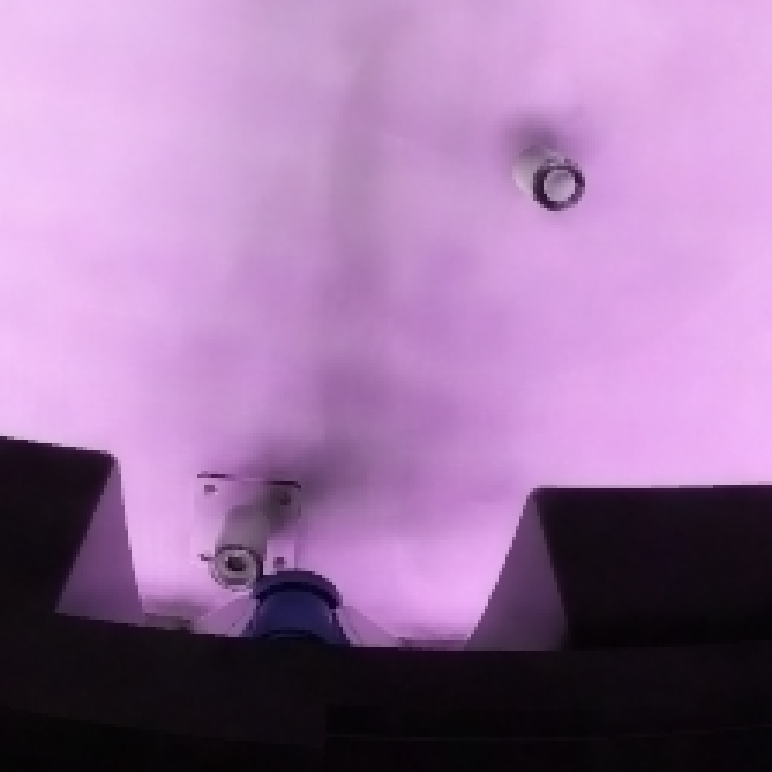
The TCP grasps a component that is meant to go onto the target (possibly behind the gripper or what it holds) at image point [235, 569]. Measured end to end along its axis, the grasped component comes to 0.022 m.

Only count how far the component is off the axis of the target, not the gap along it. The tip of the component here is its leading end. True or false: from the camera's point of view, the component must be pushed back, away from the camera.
False

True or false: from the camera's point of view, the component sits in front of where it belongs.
False

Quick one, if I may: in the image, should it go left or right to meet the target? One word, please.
left

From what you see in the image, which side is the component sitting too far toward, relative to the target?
The right

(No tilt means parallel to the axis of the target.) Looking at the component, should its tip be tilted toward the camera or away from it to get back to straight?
away

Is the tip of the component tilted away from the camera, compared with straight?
No

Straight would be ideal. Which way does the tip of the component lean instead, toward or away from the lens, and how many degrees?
Toward the lens, 7.6°
